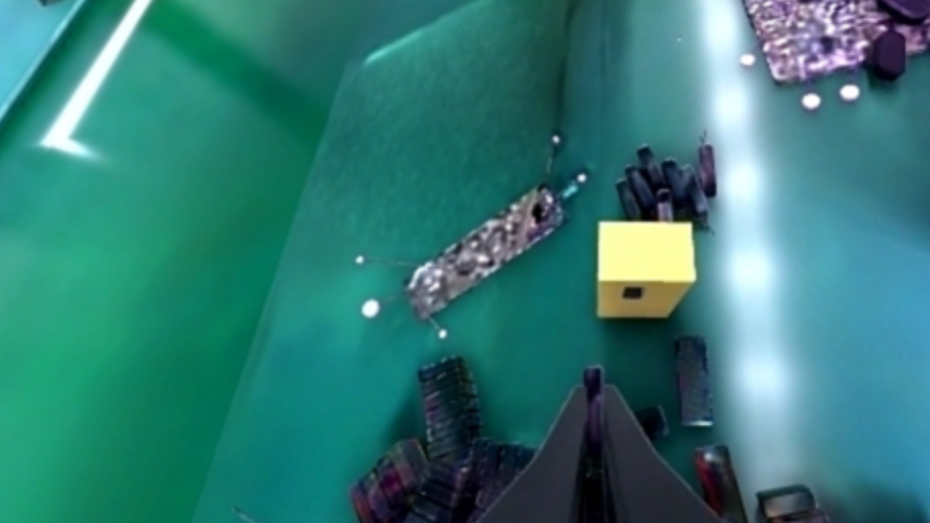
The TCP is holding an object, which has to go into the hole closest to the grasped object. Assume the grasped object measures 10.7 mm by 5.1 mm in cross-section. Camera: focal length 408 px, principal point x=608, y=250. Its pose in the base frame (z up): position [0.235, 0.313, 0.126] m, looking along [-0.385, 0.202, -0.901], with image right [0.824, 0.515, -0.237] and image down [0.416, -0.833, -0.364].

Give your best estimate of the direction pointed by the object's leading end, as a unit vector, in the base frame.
[-0.54, 0.84, 0.01]
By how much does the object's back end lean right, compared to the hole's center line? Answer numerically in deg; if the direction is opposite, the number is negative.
1
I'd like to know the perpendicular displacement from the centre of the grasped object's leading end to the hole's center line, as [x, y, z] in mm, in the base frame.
[8.8, 5.5, -3.7]
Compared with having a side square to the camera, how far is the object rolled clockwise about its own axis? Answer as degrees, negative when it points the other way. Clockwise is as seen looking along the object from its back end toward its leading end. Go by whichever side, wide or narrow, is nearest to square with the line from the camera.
-1
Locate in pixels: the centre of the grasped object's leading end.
x=594, y=366
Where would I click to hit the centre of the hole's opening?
x=633, y=293
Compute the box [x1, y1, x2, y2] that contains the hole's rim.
[622, 287, 646, 298]
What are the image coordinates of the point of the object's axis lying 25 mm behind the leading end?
x=594, y=473
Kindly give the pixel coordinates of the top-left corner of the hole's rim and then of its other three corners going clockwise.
x=625, y=287, x=646, y=287, x=641, y=298, x=622, y=298
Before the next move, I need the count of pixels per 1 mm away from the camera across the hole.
1.0
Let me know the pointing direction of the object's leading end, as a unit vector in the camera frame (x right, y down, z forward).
[-0.02, -0.93, 0.37]
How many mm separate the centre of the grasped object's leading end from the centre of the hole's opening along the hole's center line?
20.4 mm
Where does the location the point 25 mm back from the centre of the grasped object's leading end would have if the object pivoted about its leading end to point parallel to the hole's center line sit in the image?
x=592, y=473
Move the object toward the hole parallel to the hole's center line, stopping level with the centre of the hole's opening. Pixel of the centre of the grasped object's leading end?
x=595, y=291
